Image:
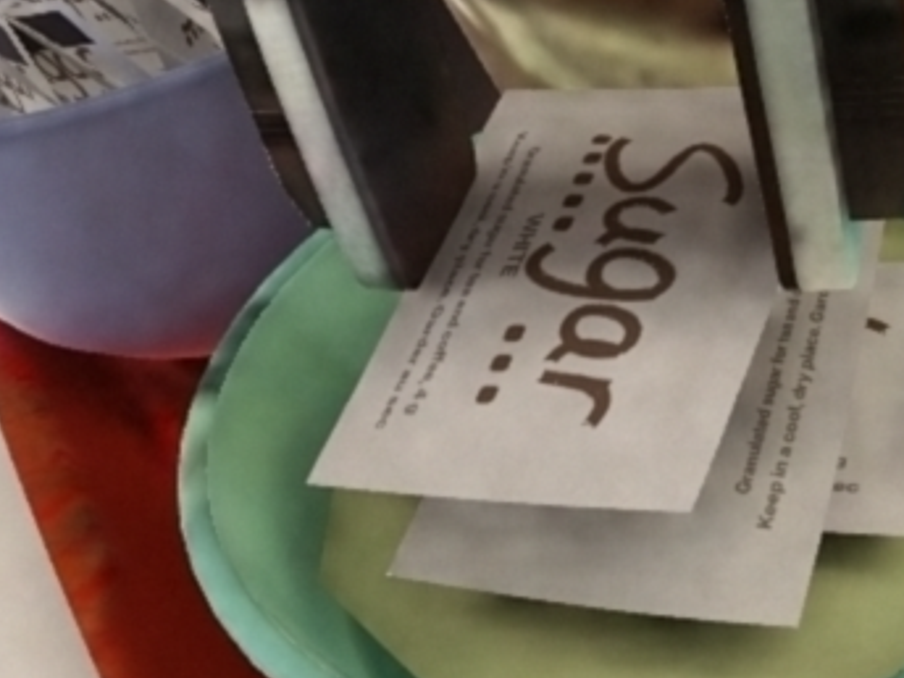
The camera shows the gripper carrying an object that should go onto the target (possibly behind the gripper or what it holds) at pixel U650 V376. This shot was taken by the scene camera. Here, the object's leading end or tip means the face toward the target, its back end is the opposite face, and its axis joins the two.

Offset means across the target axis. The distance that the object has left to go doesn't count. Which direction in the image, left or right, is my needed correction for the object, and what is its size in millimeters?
Right, 2 mm
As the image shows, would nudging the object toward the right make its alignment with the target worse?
No
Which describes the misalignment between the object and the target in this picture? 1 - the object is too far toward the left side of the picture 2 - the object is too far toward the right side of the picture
1
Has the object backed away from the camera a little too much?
No
